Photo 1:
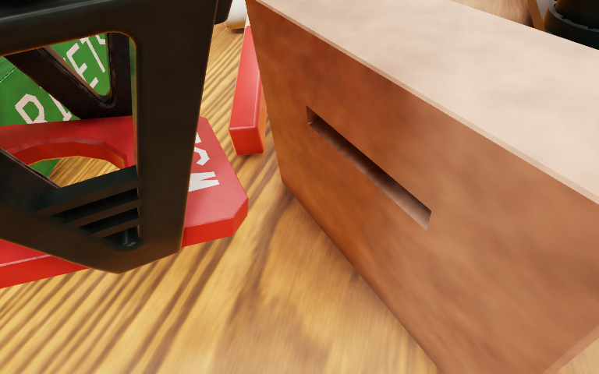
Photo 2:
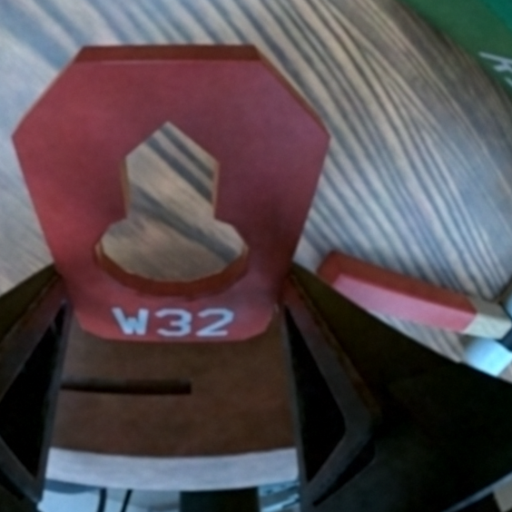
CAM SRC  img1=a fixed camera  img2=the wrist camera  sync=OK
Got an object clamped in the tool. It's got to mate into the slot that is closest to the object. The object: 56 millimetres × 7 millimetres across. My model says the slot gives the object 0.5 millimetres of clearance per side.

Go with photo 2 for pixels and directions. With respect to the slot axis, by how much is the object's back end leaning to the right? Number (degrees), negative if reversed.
1

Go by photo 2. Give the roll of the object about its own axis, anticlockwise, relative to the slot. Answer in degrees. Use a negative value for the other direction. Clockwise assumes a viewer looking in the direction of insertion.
0

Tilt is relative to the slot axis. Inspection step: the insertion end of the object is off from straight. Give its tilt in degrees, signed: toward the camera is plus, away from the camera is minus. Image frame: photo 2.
-17°

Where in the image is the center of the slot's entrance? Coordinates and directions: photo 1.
[357, 159]

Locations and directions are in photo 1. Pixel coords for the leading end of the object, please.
[224, 161]

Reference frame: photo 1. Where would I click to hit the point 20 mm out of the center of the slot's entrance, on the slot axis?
[299, 188]

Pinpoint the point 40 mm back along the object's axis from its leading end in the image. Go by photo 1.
[78, 182]

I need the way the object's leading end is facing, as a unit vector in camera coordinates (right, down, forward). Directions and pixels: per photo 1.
[0.89, -0.17, 0.41]

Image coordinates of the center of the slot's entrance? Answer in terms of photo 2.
[116, 386]

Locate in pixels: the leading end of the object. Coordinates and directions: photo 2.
[173, 332]

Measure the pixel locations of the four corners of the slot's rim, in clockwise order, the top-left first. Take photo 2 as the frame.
[49, 373], [191, 378], [191, 394], [44, 387]

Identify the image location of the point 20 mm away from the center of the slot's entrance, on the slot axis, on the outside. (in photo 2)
[104, 356]

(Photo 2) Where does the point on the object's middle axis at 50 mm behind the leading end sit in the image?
[171, 238]

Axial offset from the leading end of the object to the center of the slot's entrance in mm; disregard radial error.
33 mm

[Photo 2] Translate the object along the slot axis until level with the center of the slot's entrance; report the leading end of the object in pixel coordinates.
[182, 384]

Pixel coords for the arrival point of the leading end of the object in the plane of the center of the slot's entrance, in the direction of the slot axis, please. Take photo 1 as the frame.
[312, 122]

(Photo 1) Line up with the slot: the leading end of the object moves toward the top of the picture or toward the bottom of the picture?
Down

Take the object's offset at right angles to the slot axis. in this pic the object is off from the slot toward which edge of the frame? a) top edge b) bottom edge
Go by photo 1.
a
